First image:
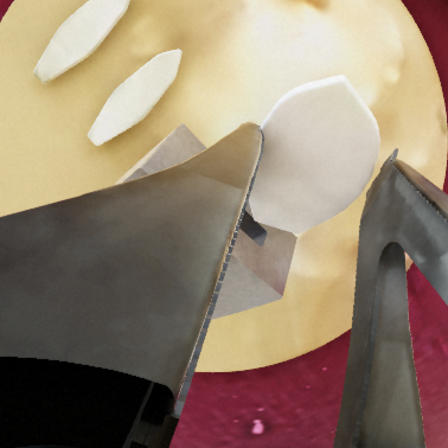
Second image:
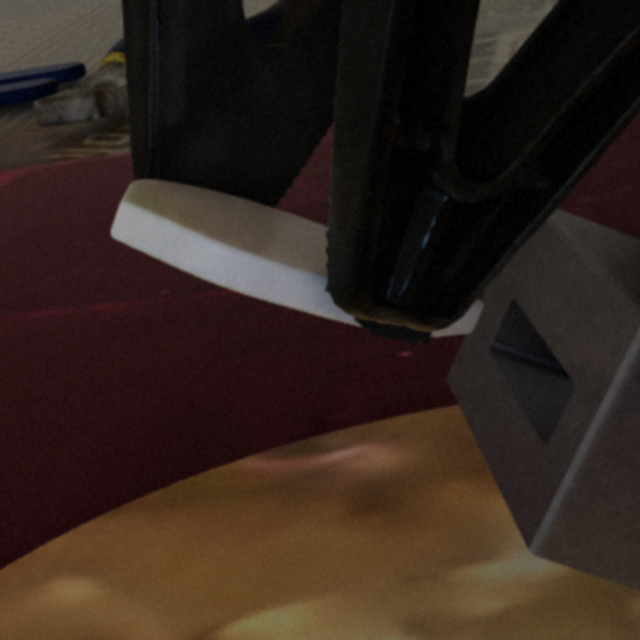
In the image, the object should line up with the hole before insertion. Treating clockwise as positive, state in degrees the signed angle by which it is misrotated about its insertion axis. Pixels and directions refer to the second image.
-2°

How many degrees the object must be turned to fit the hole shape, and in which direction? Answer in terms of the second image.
2° clockwise

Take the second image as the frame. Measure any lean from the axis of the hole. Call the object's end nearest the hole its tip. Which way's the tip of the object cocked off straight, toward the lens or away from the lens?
Away

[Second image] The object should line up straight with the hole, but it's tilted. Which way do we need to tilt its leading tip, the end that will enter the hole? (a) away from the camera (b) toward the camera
b

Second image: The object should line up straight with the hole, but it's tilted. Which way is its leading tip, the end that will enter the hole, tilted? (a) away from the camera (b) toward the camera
a

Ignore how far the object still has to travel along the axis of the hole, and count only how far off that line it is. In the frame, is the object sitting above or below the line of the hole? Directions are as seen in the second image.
Above

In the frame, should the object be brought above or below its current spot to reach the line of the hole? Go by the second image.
Below

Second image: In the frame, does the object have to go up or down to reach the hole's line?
It has to go down in the frame.

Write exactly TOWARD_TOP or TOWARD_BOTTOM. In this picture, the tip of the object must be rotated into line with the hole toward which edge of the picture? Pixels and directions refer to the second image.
TOWARD_BOTTOM

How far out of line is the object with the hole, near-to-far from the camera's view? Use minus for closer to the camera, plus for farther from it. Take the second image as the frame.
+10 mm

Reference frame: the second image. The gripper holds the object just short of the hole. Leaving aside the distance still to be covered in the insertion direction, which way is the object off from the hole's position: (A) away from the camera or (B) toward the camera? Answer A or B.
A

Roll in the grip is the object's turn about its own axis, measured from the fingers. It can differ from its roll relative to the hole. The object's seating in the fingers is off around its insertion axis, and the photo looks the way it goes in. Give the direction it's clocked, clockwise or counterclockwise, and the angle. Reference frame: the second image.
clockwise, 5°
